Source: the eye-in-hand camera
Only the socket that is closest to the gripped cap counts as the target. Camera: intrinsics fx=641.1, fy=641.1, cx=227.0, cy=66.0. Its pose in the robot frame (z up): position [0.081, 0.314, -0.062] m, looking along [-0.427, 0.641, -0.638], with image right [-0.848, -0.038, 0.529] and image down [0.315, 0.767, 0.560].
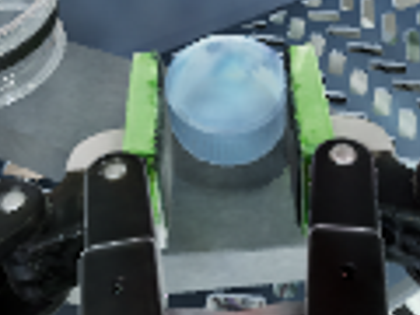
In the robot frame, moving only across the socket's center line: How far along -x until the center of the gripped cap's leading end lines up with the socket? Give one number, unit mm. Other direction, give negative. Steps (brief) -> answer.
Move right ≈ 0.0 mm, along [-0.83, 0.00, 0.56]
Move to the far side ≈ 0.2 mm, along [-0.56, 0.00, -0.83]
x: 0.0 × -0.83 + 0.2 × -0.56 = -0.1 mm
=> 0.1

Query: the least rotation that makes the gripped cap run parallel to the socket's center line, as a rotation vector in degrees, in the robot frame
[8, 0, -9]

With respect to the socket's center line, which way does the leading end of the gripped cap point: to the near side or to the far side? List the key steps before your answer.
If it were straight, the gripped cap would be seen about 45° from end-on
It's seen about 33° from end-on
Its back end leans 45 - 33 = 12° to the near side, so its leading end points to the far side
=> Far side

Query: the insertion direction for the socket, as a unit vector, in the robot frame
[0.00, 1.00, 0.00]

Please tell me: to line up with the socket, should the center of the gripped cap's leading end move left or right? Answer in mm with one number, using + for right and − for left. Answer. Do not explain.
0.0

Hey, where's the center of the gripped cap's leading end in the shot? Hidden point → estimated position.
(229, 118)

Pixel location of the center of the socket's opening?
(227, 143)

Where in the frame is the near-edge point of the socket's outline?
(224, 194)

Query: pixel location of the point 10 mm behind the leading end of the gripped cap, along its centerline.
(228, 96)

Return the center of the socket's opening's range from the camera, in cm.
17.7 cm

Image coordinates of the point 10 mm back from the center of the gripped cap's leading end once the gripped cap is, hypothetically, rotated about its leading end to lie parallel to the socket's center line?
(230, 90)

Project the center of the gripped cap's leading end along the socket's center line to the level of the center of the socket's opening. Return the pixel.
(227, 144)
